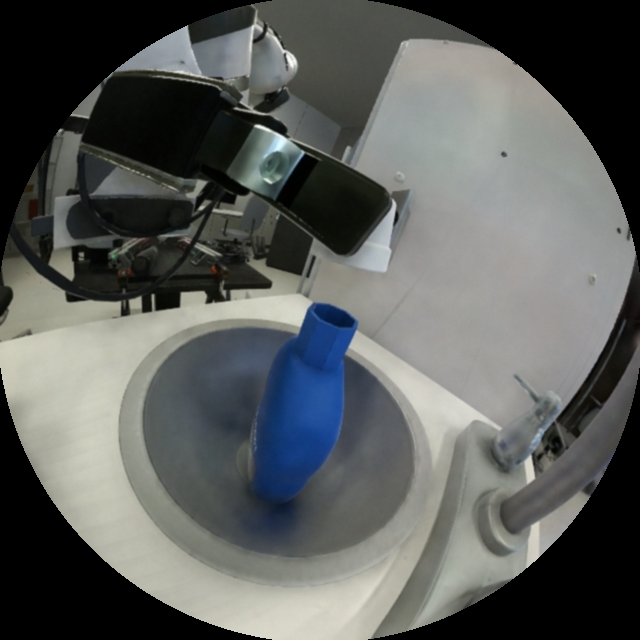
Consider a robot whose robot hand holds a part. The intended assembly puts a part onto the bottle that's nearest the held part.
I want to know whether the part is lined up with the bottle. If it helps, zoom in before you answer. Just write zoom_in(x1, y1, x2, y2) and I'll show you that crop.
zoom_in(260, 200, 420, 360)
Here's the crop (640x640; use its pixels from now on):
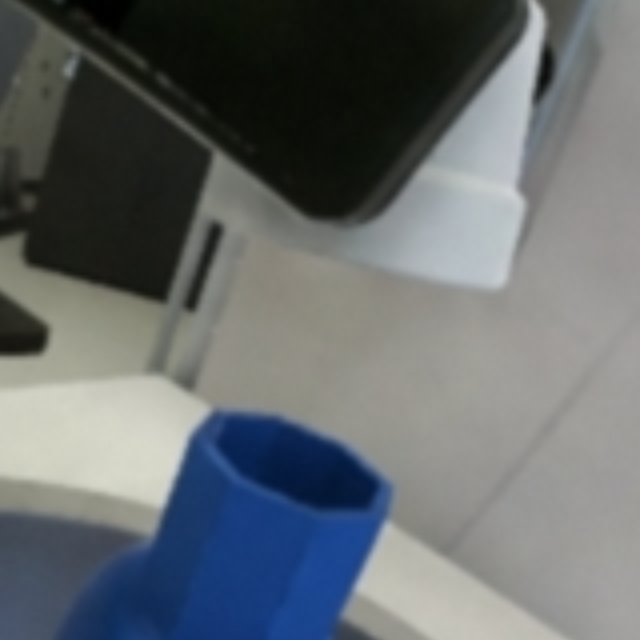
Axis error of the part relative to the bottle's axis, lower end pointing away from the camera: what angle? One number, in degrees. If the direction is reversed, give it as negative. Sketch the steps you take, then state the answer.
If it were straight, the part would be seen about 82° from end-on
It's seen about 84° from end-on
Its tail end leans 84 - 82 = 2° further from the camera, so its lower end points nearer to the camera
=> -2
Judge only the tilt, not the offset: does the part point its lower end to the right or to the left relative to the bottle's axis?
Right
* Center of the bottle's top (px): (297, 460)
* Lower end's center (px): (353, 245)
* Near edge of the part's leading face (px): (343, 263)
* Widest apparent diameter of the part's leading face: 310 px
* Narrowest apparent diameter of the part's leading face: 34 px
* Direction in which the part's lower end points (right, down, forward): [-0.20, 0.90, 0.38]
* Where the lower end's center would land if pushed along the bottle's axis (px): (269, 460)
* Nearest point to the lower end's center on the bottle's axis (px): (381, 252)
